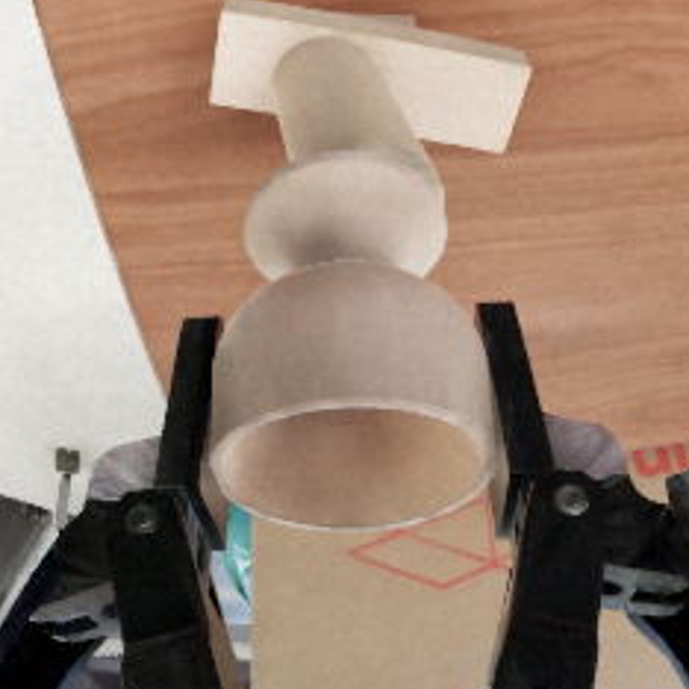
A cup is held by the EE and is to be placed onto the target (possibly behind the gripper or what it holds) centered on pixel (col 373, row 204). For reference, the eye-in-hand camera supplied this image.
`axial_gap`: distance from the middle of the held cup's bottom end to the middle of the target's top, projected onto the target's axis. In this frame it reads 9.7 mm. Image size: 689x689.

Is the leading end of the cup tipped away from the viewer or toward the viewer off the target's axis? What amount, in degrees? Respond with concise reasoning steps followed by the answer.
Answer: Leading end at (345,224)
50 mm back along its center line: (351,436)
If it were straight, that would be at (350,409)
The difference has a component of 30.8 px away from the viewer
At about 3.95 px/mm, that's 30.8 / 3.95 = 7.8 mm
Its back end leans asin(7.8 / 50) = 9° that way, so its leading end points toward the viewer
Answer: 9 degrees toward

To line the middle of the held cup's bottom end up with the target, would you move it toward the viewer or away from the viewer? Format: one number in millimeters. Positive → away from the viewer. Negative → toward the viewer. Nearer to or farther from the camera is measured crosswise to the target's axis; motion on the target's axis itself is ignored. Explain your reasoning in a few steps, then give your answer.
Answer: Leading end at (345,224), target at (373,204)
Gap along the axis ≈ 9.7 mm
Pushed straight on, it lands at (344,198)
Its miss has a component of 6.8 px toward the viewer
Scale that way ≈ 3.82 px/mm
Offset = 6.8 / 3.82 = 1.8 mm
Answer: 1.8

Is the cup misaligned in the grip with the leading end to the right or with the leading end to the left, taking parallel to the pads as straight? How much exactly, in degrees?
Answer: 0 degrees

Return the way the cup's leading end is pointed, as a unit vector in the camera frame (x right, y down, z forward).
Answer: [-0.03, -0.71, 0.70]

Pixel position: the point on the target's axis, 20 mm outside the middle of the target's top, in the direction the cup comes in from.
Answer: (377,260)

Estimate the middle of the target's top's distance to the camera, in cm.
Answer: 16.8 cm

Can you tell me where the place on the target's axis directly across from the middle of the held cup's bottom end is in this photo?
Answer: (375,230)
